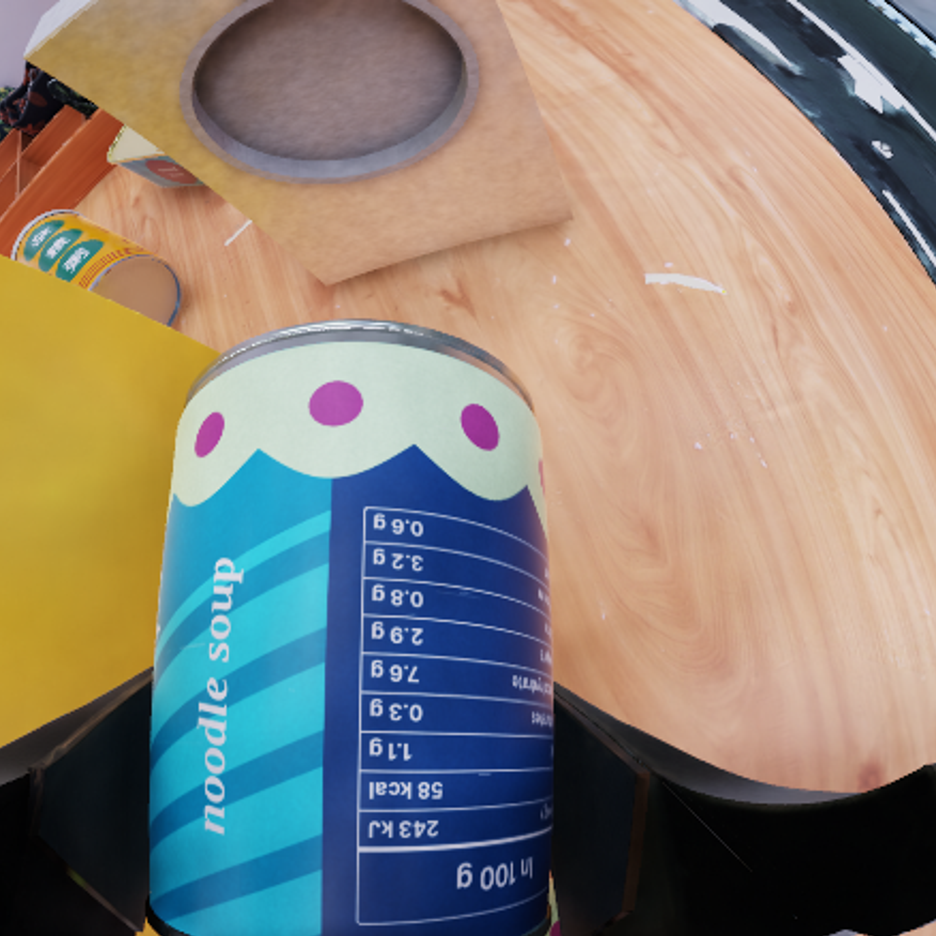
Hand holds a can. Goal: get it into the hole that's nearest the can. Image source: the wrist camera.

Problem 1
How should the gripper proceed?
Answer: Swing the can's tail end 6 deg right and 8 deg away from the camera, pivoting on its leading end. Then slide it straight in.
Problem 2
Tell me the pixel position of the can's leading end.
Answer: (359, 427)
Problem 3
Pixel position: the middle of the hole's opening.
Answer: (330, 93)
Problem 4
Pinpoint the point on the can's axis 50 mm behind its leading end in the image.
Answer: (352, 629)
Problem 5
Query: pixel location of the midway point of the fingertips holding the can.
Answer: (354, 669)
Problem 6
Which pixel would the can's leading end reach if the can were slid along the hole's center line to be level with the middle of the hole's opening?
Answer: (330, 92)
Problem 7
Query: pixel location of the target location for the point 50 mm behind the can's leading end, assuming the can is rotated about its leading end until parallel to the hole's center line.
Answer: (377, 632)
